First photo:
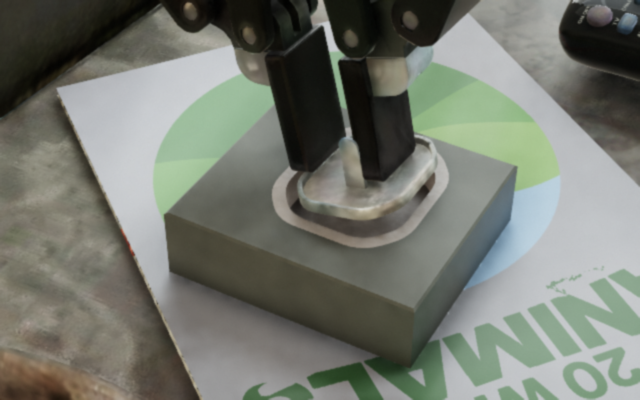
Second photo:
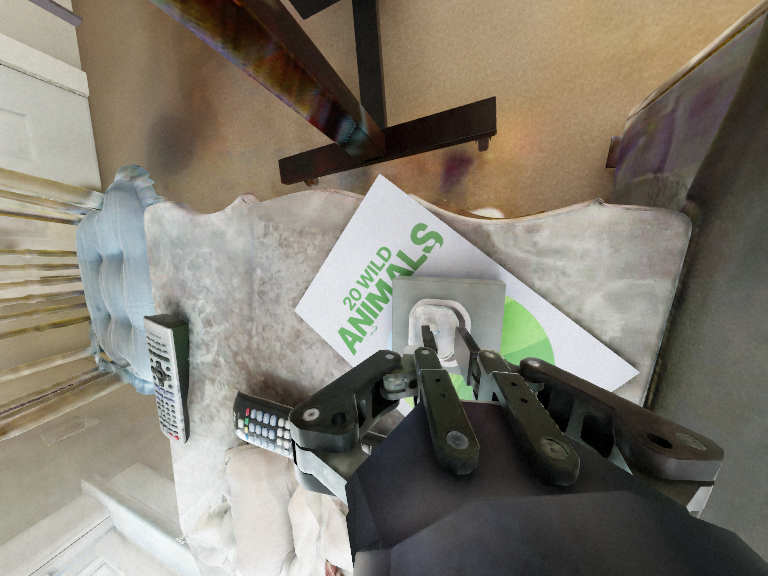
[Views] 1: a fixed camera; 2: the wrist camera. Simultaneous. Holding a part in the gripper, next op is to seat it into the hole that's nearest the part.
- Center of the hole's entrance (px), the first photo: x=361, y=183
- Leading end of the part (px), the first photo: x=368, y=178
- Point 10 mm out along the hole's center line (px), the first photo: x=362, y=156
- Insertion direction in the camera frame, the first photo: [0.00, 0.76, 0.65]
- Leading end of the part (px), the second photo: x=432, y=332
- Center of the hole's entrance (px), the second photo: x=438, y=333
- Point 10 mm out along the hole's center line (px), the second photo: x=436, y=337
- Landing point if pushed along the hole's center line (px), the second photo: x=433, y=330
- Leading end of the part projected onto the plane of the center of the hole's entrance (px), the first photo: x=368, y=190
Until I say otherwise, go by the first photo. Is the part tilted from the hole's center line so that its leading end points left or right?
Right
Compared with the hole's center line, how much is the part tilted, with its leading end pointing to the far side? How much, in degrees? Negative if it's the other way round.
-7
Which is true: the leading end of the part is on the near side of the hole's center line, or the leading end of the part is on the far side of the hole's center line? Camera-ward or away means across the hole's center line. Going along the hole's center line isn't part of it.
Near side
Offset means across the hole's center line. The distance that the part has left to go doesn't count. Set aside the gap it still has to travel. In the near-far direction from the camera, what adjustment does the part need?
Move it farther from the camera.
